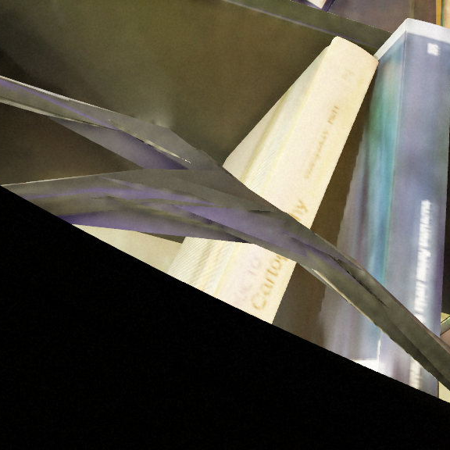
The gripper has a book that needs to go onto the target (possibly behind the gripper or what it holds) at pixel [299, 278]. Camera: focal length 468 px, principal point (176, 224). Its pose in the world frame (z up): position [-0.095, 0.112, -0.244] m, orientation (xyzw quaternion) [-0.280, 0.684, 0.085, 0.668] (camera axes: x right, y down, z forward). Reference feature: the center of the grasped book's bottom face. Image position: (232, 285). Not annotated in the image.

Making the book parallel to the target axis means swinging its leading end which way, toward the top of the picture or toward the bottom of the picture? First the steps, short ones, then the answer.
Leading end at (232, 285)
20 mm back along its center line: (204, 269)
If it were straight, that would be at (200, 277)
The difference has a component of 8.7 px toward the top of the picture
At about 1.68 px/mm, that's 8.7 / 1.68 = 5.2 mm
Its tail end leans asin(5.2 / 20) = 15° that way, so its leading end points toward the bottom of the picture
=> up

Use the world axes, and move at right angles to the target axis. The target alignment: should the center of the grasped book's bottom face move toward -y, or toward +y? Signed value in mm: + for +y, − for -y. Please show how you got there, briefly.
Move toward the bottom of the picture ≈ -14.5 mm, along [-0.55, 0.83, 0.00]
Move away from the viewer ≈ -8.4 mm, along [0.83, 0.55, 0.00]
y: -14.5 × 0.83 + -8.4 × 0.55 = -16.7 mm
=> -16.7

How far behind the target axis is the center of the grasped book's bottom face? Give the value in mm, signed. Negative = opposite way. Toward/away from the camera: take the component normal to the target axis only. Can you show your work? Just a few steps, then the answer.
Leading end at (232, 285), target at (299, 278)
Gap along the axis ≈ 36.1 mm
Pushed straight on, it lands at (289, 300)
Its miss has a component of 5.2 px away from the viewer
Scale that way ≈ 0.62 px/mm
Offset = 5.2 / 0.62 = 8.4 mm
=> 8.4

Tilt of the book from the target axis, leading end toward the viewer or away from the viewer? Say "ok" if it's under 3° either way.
ok

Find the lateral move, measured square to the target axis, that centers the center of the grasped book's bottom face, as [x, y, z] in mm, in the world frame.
[1.0, -16.7, 0.0]

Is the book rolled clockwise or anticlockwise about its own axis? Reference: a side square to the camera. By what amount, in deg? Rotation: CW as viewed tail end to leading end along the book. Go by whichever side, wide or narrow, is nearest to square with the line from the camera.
anticlockwise, 17°
